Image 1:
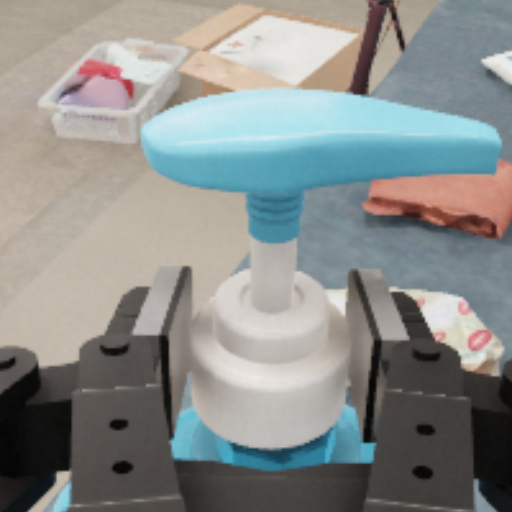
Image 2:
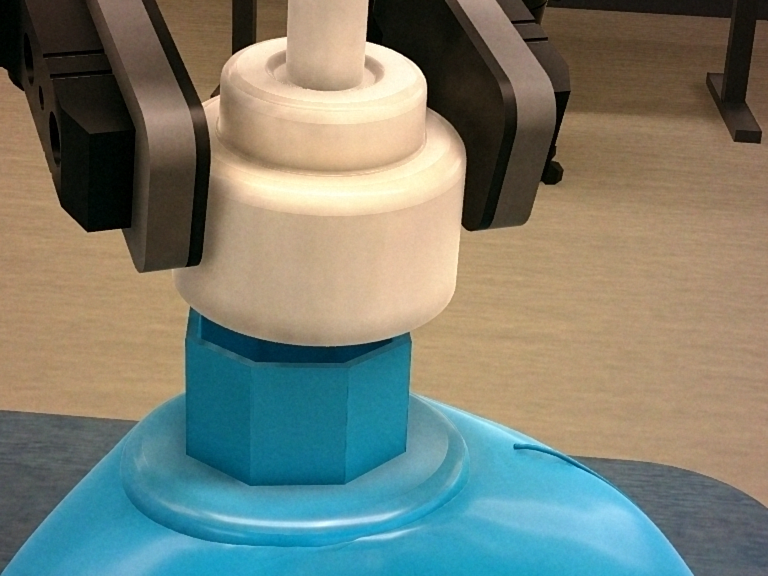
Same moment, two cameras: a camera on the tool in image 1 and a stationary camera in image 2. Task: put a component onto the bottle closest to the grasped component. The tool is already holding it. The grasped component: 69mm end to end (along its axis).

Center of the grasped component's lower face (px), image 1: (268, 390)
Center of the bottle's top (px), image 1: (276, 410)
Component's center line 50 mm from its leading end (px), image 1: (274, 198)
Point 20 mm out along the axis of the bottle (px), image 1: (276, 355)
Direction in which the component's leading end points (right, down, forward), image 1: [-0.01, 0.79, 0.61]
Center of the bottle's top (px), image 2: (298, 320)
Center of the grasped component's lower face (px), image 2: (314, 270)
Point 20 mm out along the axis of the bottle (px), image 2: (302, 170)
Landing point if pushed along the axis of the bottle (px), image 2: (313, 321)
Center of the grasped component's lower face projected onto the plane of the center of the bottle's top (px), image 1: (268, 408)
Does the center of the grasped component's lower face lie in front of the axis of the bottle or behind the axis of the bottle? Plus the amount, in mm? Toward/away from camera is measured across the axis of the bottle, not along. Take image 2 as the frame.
0 mm
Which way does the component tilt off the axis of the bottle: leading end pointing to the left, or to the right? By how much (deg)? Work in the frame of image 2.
Left, 1 degree
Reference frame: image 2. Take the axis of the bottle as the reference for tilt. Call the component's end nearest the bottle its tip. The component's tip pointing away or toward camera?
away
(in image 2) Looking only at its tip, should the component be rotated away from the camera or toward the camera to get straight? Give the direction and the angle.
Toward the camera, 8°
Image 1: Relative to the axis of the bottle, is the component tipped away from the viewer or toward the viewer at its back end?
Away
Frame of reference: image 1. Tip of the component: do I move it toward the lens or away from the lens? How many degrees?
Away from the lens, 8°
